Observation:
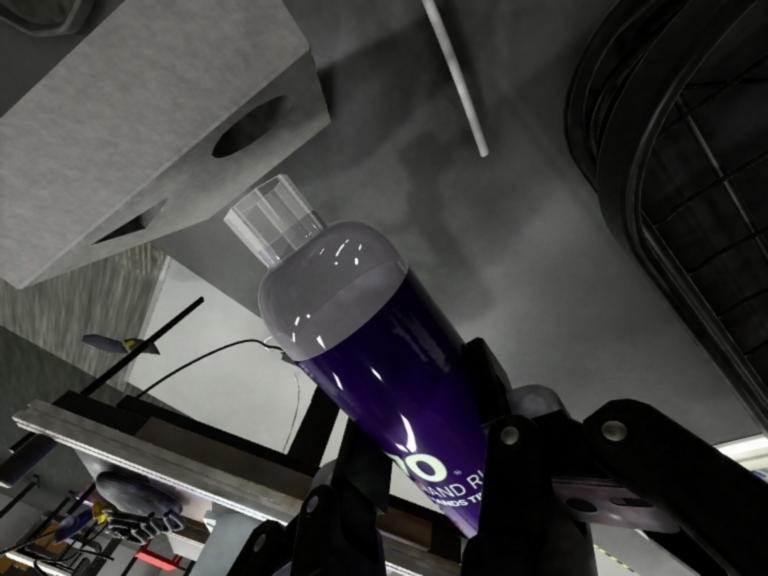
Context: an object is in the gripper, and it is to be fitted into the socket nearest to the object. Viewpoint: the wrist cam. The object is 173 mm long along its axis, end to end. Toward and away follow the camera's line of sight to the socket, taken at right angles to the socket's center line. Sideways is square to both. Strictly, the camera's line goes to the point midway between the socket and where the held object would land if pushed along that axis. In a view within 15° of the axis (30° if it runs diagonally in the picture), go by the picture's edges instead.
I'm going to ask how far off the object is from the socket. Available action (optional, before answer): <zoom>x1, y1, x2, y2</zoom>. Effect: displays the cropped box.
<zoom>30, 40, 430, 440</zoom>
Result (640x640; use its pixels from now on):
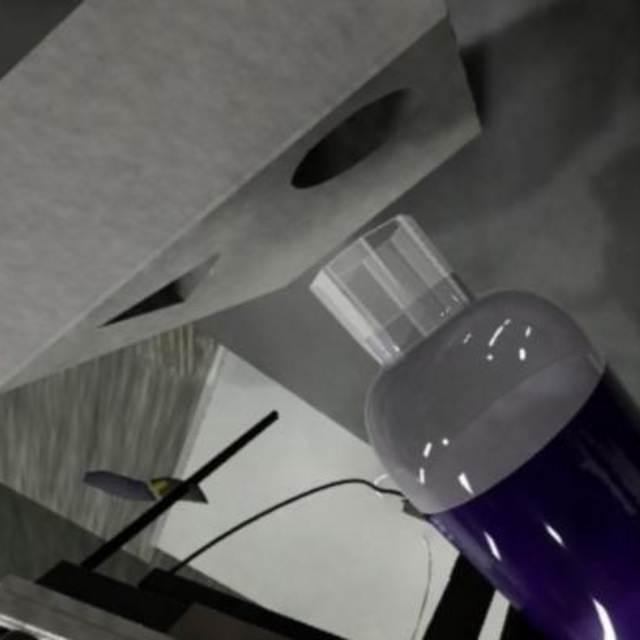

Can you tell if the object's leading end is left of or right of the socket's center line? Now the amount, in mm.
left, 11.3 mm

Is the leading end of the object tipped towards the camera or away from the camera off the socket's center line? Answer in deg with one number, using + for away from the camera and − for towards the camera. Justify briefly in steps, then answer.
Leading end at [361, 250]
50 mm back along its center line: [532, 454]
If it were straight, that would be at [529, 449]
The difference has a component of 6.7 px towards the camera
At about 1.94 px/mm, that's 6.7 / 1.94 = 3.5 mm
Its back end leans asin(3.5 / 50) = 4° that way, so its leading end points away from the camera
=> 4
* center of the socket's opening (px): [357, 140]
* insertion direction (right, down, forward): [-0.56, -0.74, -0.37]
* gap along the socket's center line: 13.5 mm
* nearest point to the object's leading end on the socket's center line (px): [412, 212]
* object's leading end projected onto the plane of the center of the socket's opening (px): [303, 182]
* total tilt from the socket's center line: 4 degrees
